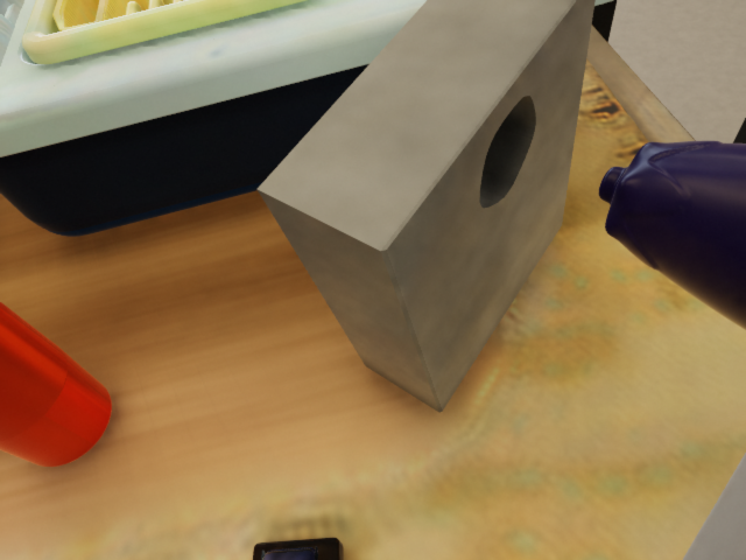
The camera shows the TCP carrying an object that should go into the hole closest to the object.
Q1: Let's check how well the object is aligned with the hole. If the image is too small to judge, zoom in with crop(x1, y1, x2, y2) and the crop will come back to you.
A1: crop(326, 0, 746, 420)
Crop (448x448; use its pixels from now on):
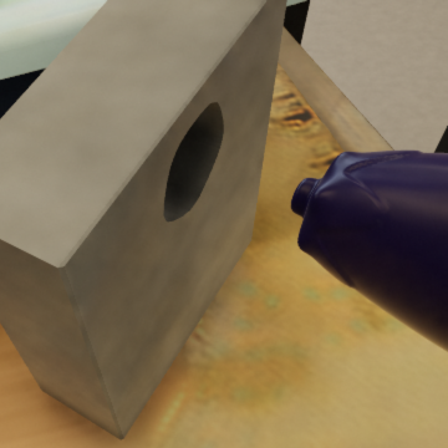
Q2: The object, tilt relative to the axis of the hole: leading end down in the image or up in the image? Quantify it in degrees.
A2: 1° down
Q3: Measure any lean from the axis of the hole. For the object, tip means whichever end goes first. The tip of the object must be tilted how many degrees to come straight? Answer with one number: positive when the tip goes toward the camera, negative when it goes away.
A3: +3°
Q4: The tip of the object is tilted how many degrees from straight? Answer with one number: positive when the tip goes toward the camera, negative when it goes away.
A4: -3°
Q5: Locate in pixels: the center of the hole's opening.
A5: x=194, y=165
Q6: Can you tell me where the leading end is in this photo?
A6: x=295, y=193
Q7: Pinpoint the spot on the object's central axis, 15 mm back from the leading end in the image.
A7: x=376, y=219
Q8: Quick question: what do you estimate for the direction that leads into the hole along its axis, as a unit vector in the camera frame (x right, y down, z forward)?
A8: [-0.79, -0.42, 0.44]
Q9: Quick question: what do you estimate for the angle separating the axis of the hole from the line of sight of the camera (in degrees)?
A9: 71
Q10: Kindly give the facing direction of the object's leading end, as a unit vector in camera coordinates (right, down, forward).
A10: [-0.77, -0.41, 0.49]
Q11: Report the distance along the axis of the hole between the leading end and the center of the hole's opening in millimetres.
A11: 21.5 mm
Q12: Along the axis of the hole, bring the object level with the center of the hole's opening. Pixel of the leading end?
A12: x=195, y=158
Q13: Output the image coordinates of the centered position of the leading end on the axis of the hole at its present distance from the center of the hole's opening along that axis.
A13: x=293, y=200
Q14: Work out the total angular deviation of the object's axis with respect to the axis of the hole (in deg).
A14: 3
